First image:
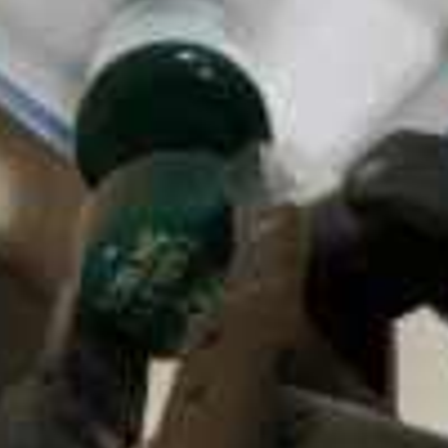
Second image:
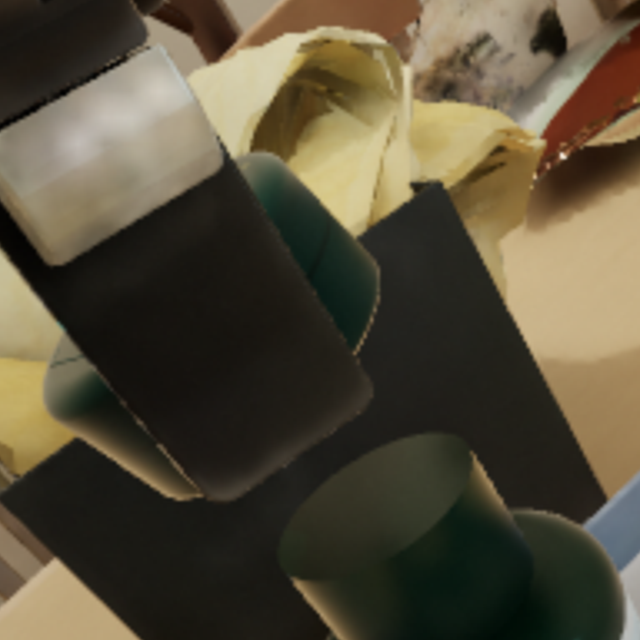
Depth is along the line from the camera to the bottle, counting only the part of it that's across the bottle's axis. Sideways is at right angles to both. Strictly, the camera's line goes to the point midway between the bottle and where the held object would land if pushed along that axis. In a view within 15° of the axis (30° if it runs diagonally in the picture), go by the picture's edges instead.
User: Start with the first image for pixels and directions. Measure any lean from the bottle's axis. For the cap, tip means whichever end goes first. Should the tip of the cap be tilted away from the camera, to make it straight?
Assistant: Yes
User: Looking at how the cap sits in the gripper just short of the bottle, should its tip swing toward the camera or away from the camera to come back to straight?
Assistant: Its tip should swing 10.8° away from the camera.
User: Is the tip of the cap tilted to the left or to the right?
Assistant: The tip is tilted to the left.
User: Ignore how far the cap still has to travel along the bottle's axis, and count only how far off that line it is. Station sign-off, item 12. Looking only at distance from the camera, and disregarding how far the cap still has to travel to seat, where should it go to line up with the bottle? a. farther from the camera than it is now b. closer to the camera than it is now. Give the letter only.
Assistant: b
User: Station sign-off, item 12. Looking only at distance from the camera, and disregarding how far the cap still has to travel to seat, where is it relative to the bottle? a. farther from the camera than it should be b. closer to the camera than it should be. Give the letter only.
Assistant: a
